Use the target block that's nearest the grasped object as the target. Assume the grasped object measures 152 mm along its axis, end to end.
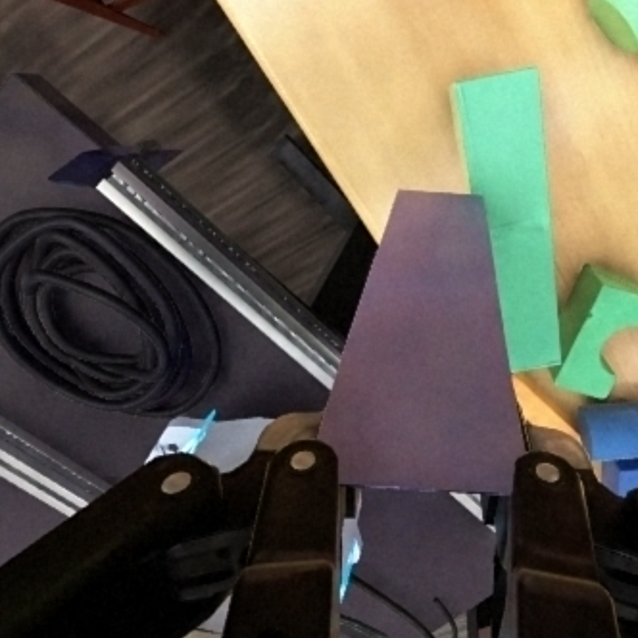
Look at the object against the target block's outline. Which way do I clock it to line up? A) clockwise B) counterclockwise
B
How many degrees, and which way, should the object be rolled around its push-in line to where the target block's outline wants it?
14° counterclockwise.
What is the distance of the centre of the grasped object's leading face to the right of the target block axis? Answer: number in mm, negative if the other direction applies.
-41.0
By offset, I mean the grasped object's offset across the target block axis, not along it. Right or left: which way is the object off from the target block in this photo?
It's off to the left.
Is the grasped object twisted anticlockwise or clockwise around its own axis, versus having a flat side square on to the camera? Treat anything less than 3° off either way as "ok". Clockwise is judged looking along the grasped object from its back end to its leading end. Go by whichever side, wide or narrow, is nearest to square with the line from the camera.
Clockwise
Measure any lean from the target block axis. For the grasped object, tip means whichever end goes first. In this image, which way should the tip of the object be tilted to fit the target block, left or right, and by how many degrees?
Left, 3 degrees
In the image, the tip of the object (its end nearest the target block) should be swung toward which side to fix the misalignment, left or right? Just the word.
left
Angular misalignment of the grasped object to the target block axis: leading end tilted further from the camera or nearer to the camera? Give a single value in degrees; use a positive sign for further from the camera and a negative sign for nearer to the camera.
-8
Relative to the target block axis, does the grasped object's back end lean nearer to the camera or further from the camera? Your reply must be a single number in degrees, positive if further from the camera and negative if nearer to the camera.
+8
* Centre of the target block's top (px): (514, 240)
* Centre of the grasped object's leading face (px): (433, 267)
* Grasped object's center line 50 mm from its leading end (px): (433, 327)
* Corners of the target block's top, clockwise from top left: (453, 81), (539, 65), (563, 366), (495, 376)
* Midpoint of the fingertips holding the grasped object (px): (425, 372)
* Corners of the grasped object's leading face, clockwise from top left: (397, 187), (483, 194), (463, 334), (391, 329)
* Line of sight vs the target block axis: 19°
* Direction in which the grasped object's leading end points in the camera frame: [0.00, -0.51, 0.86]
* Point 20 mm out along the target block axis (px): (522, 253)
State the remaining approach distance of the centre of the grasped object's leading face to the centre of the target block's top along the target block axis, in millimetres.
Unclear at this size: roughly 1 to 26 mm. A closer look would settle it.
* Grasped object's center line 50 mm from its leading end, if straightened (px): (434, 311)
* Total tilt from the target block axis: 8°
